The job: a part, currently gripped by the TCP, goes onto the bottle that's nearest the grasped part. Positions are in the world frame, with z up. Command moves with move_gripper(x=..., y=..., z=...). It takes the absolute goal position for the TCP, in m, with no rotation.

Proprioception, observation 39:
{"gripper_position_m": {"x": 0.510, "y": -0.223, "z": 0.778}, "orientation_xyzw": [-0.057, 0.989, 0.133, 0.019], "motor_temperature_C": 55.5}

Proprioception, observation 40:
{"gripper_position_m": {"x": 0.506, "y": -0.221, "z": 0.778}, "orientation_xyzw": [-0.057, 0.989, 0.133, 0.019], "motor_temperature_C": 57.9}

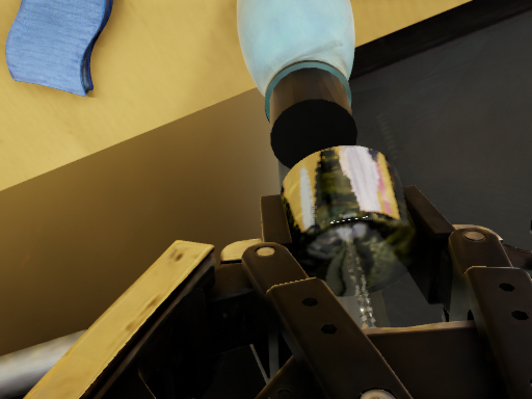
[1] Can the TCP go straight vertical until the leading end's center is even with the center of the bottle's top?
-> move_gripper(x=0.506, y=-0.221, z=0.743)
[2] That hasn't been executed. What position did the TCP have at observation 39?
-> {"x": 0.510, "y": -0.223, "z": 0.778}
